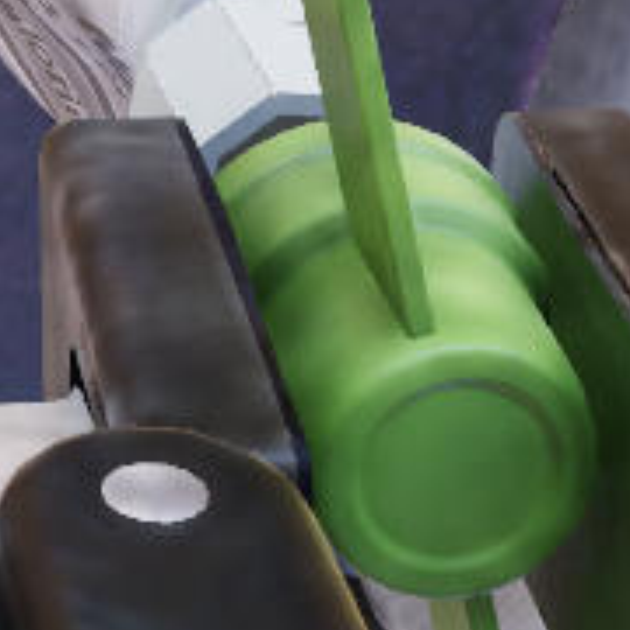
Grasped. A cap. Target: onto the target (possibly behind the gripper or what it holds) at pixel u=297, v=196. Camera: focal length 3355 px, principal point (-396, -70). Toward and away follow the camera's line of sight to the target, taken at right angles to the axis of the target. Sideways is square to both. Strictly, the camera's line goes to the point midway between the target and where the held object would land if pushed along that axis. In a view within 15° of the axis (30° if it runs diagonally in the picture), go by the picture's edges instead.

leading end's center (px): (338, 282)
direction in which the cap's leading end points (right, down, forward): [-0.07, -0.33, 0.94]
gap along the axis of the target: 0.81 cm
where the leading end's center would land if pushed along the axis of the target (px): (293, 205)
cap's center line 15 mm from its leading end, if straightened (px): (433, 443)
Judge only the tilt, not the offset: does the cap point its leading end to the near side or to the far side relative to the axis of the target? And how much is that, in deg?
4 degrees to the far side
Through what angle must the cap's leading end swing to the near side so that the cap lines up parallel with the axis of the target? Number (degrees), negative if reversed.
4
